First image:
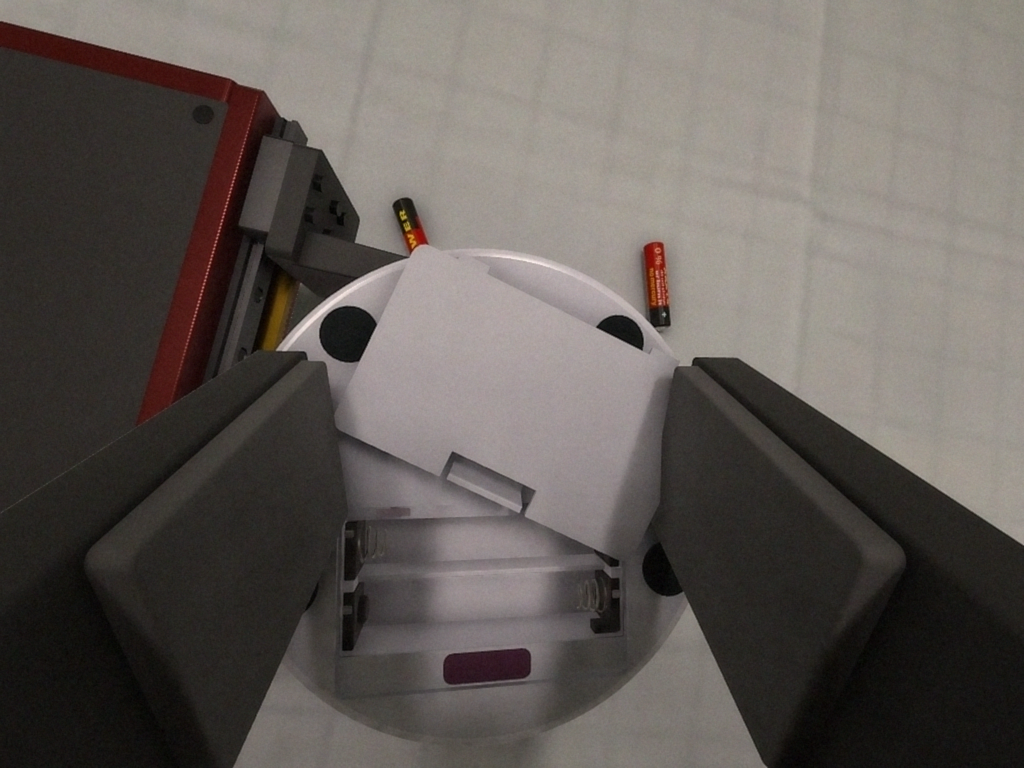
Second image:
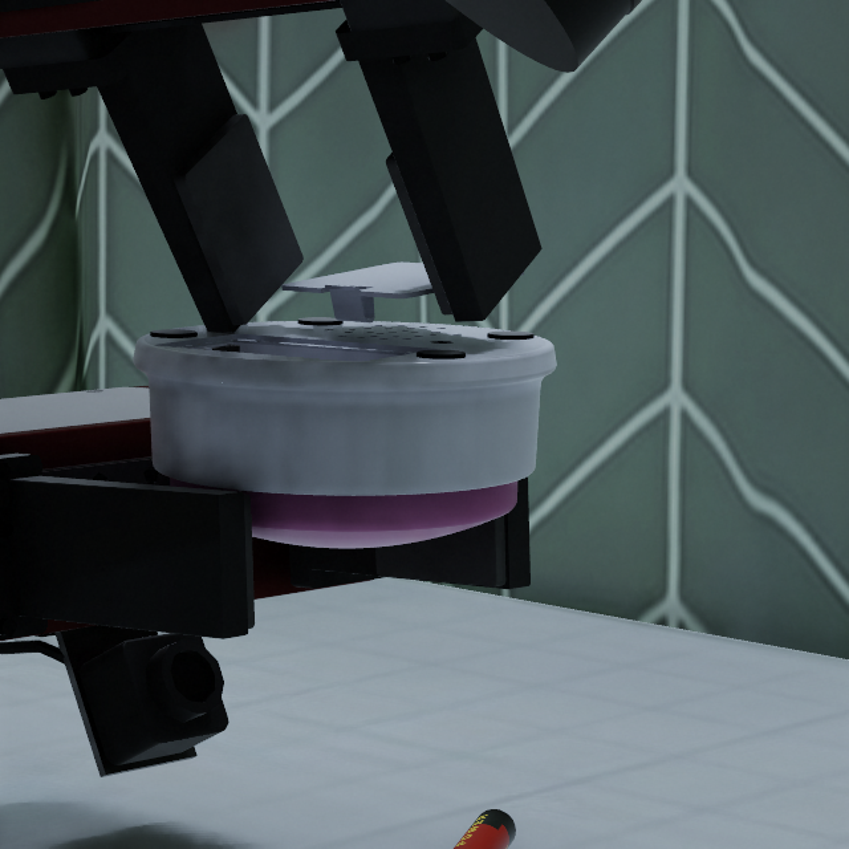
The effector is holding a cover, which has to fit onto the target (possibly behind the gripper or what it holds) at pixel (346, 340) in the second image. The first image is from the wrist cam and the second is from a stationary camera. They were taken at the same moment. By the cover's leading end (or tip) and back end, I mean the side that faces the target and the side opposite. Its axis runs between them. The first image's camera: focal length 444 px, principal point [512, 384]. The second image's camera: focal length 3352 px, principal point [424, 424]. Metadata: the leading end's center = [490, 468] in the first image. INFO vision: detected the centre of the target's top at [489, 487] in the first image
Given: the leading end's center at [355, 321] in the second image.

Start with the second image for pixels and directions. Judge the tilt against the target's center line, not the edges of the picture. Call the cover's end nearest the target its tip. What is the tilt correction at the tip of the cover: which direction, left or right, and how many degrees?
Left, 8°
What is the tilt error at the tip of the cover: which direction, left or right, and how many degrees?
Right, 8°
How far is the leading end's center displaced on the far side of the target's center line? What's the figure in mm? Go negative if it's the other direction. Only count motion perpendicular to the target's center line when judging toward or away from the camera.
+3
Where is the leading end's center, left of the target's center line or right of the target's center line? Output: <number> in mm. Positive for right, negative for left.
+2
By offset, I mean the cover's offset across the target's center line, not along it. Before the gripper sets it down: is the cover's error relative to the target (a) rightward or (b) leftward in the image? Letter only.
a
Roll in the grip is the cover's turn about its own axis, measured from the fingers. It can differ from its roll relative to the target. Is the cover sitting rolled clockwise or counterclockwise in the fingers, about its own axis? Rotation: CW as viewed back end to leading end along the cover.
Clockwise
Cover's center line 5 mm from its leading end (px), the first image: [490, 475]
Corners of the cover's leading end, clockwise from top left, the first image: [461, 446], [526, 476], [519, 490], [454, 459]
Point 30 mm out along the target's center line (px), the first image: [519, 531]
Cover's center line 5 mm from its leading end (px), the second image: [352, 297]
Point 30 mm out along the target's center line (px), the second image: [348, 194]
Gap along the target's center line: 4 mm
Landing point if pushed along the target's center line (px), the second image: [354, 338]
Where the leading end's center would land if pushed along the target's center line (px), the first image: [488, 466]
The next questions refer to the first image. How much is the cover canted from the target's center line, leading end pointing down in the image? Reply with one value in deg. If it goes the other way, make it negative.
-6
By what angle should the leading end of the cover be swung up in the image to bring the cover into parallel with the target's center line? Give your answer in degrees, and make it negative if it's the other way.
-6
